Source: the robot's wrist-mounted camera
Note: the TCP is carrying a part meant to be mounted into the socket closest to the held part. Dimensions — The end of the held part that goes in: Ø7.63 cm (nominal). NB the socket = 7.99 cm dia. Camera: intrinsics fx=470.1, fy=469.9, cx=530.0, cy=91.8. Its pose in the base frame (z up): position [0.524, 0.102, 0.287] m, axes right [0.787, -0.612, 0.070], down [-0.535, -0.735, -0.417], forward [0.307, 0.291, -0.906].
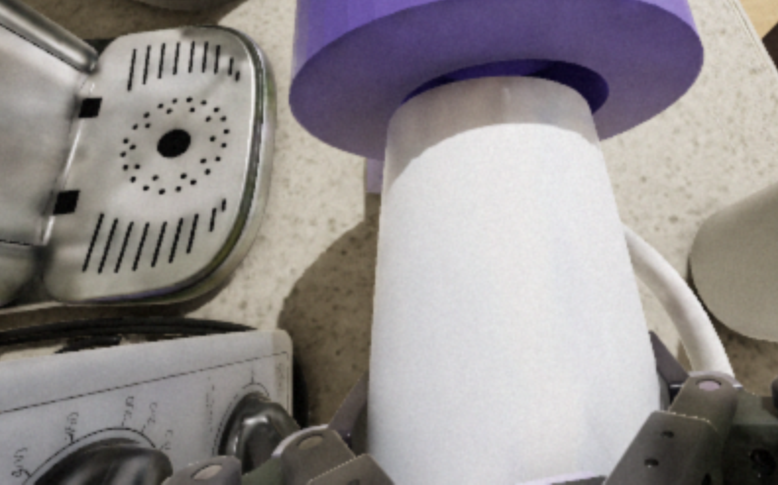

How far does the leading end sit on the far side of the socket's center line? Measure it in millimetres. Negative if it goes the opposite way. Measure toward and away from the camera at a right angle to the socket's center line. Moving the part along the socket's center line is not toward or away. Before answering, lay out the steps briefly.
Leading end at (490, 115), socket at (505, 109)
Gap along the axis ≈ 4.5 mm
Pushed straight in, it lands at (489, 104)
Its miss has a component of 7.2 px toward the camera
Scale that way ≈ 1.02 px/mm
Offset = 7.2 / 1.02 = 7.1 mm
=> -7.1
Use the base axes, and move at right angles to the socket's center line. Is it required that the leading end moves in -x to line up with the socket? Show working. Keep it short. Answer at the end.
Move right ≈ 6.0 mm, along [0.87, -0.50, 0.05]
Move away from the camera ≈ 7.0 mm, along [0.05, -0.03, -1.00]
x: 6.0 × 0.87 + 7.0 × 0.05 = 5.6 mm
=> No
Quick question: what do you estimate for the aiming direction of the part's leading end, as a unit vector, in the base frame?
[0.51, 0.86, 0.00]
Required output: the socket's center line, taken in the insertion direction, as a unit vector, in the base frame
[0.50, 0.87, 0.00]
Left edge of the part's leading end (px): (395, 126)
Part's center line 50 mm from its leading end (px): (503, 259)
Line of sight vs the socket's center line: 68°
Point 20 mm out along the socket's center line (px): (512, 159)
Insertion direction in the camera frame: [-0.14, -0.90, 0.41]
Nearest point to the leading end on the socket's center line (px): (507, 120)
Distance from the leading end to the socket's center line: 9.2 mm
